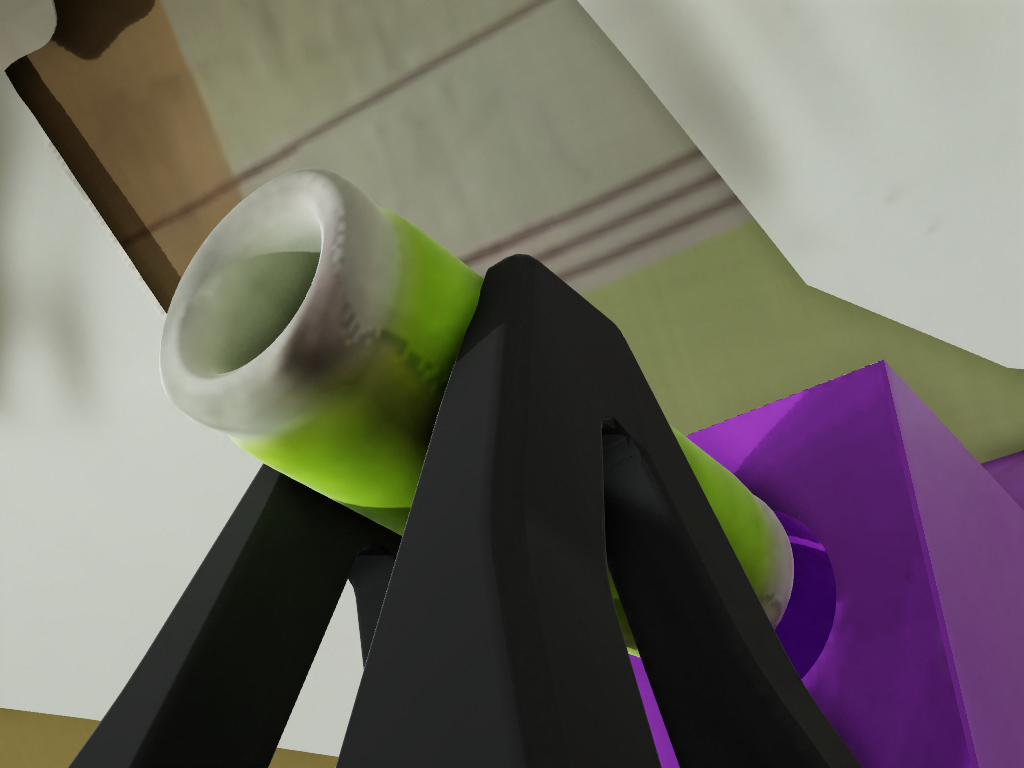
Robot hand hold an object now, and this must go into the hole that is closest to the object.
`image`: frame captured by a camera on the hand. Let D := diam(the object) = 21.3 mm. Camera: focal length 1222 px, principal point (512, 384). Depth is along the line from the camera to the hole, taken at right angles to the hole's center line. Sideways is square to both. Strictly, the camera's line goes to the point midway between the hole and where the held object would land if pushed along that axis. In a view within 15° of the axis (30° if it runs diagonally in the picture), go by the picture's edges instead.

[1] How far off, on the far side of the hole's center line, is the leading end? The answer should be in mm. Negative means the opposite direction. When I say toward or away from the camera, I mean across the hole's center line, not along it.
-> +2.5
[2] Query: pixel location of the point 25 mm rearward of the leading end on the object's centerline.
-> (574, 495)
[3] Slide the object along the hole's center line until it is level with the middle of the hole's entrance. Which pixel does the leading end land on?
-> (723, 591)
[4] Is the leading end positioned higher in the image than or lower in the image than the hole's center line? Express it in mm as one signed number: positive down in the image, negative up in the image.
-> -0.4
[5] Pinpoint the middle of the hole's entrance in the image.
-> (738, 605)
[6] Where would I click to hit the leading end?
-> (709, 582)
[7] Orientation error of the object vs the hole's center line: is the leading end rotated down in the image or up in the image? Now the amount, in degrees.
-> 0 degrees
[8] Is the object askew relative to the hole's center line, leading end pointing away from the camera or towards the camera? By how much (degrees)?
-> 0 degrees
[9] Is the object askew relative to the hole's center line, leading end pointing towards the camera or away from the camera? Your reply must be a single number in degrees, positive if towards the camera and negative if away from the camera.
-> 0
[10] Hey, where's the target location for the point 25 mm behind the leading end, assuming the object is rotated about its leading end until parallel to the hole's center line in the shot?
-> (574, 496)
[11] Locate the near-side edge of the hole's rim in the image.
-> (819, 656)
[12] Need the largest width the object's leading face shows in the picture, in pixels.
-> 192
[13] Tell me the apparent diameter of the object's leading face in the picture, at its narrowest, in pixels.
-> 159
